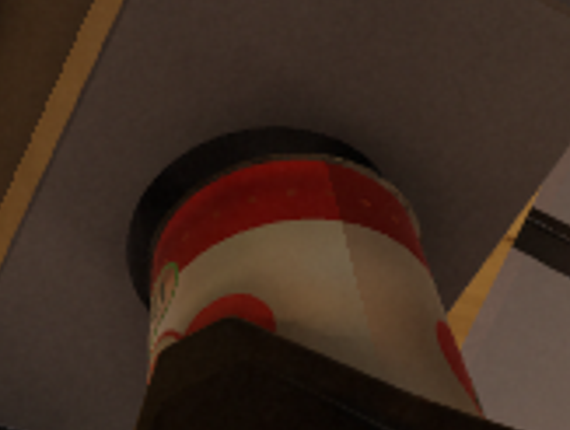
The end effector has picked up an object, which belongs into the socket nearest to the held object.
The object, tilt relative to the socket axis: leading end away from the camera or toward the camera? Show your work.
Leading end at [286, 268]
10 mm back along its center line: [293, 310]
If it were straight, that would be at [293, 306]
The difference has a component of 3.5 px away from the camera
At about 4.96 px/mm, that's 3.5 / 4.96 = 0.7 mm
Its tail end leans asin(0.7 / 10) = 4° that way, so its leading end points toward the camera
Final answer: toward
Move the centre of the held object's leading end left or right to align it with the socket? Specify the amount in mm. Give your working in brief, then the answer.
Leading end at [286, 268], socket at [268, 250]
Gap along the axis ≈ 5.2 mm
Pushed straight in, it lands at [283, 250]
Its miss has a component of 15.3 px right
Scale that way ≈ 5.83 px/mm
Offset = 15.3 / 5.83 = 2.6 mm
Final answer: 2.6 mm left
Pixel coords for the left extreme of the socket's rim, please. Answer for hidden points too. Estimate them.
[129, 274]
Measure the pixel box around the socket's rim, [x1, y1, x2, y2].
[126, 127, 405, 357]
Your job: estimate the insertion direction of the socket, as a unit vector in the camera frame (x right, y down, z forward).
[-0.11, -0.48, 0.87]
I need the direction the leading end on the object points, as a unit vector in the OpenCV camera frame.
[-0.12, -0.54, 0.83]
